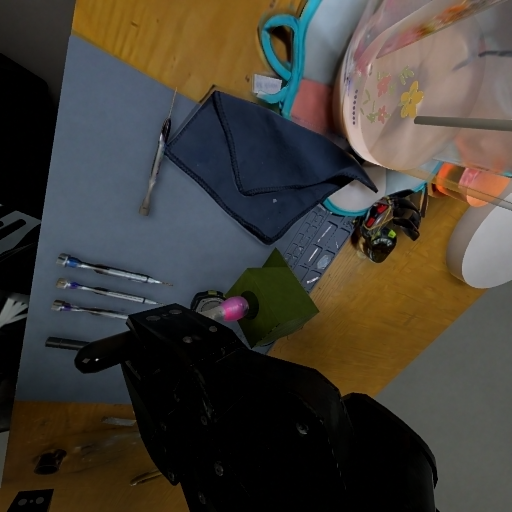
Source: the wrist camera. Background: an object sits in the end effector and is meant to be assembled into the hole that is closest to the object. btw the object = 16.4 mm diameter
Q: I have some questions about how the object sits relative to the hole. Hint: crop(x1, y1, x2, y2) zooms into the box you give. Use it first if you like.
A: crop(180, 260, 280, 360)
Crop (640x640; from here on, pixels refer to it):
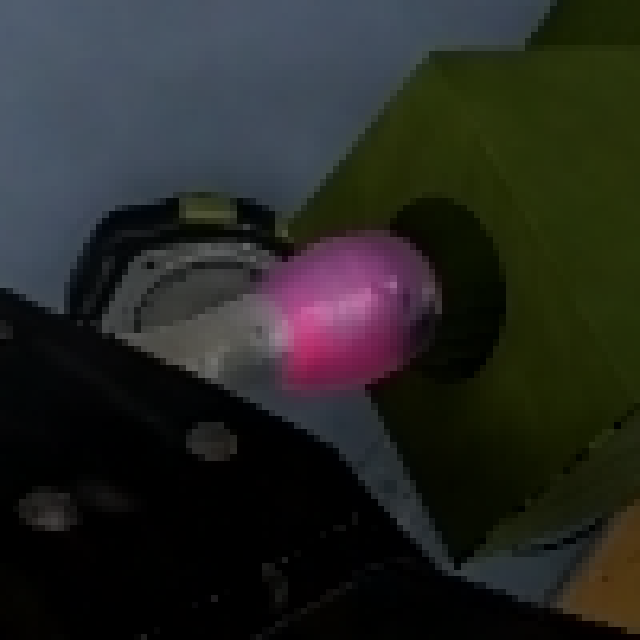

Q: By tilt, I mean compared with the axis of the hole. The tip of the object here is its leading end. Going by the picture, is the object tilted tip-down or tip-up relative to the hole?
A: tip-up

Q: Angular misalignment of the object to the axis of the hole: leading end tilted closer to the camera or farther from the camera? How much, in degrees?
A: Farther, 7 degrees

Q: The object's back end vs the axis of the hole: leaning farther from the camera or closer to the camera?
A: Closer

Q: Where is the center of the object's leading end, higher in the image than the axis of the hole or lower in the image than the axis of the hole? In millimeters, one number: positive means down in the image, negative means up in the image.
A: -1

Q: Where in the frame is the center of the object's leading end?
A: (414, 287)

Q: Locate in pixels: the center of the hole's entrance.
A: (438, 288)

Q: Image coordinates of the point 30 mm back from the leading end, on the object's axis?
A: (232, 350)

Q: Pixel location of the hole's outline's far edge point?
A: (376, 298)

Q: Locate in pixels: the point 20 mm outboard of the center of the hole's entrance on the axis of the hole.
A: (308, 310)

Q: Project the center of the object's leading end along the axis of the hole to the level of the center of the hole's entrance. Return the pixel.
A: (434, 284)
